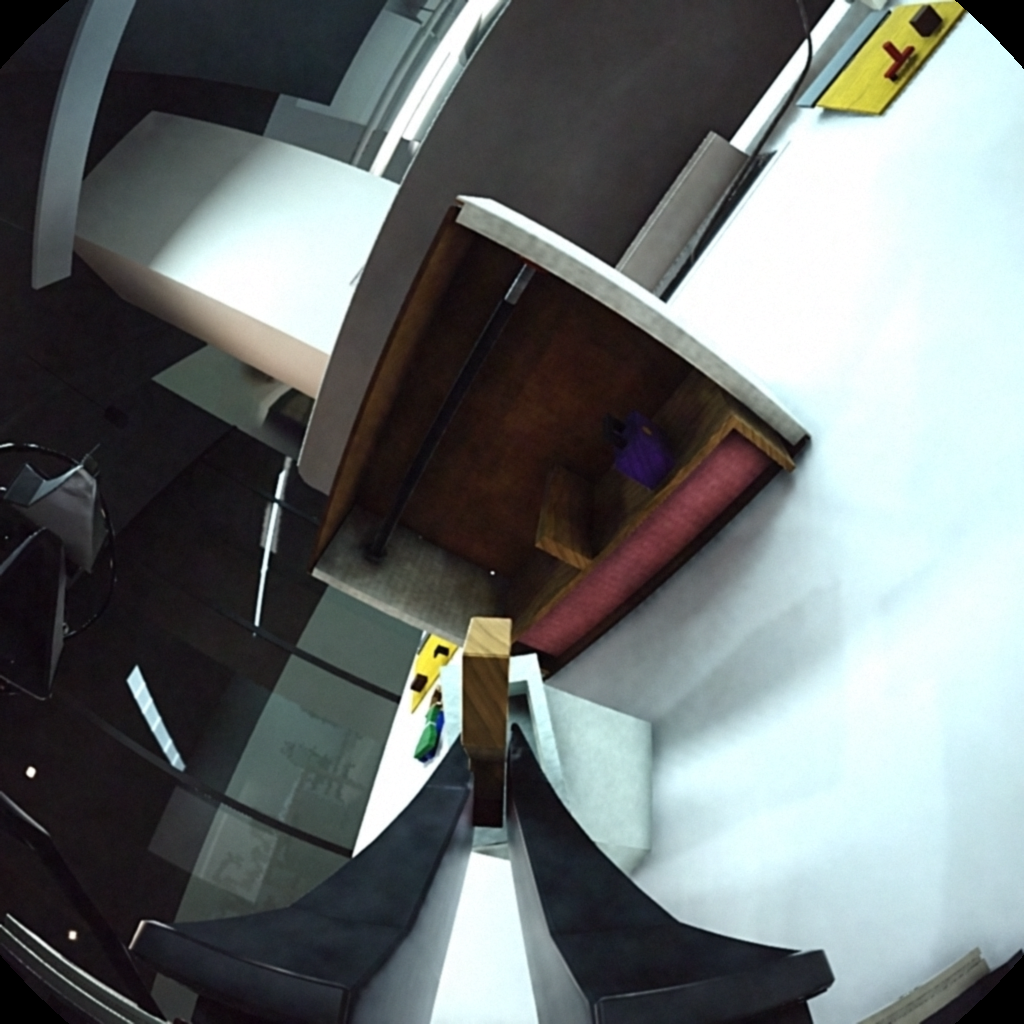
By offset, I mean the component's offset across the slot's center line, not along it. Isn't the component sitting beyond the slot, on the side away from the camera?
No
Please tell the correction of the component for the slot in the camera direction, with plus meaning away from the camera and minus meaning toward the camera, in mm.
+5.3 mm
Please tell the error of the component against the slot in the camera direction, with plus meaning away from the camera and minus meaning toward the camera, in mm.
-5.3 mm
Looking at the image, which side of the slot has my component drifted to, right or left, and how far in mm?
Left, 7.2 mm
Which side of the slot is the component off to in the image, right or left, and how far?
Left, 7.2 mm
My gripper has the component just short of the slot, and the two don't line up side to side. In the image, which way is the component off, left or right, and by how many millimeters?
Left, 7.2 mm
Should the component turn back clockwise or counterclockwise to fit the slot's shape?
counterclockwise
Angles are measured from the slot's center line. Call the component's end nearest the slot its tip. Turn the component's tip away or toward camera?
toward
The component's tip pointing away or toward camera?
away
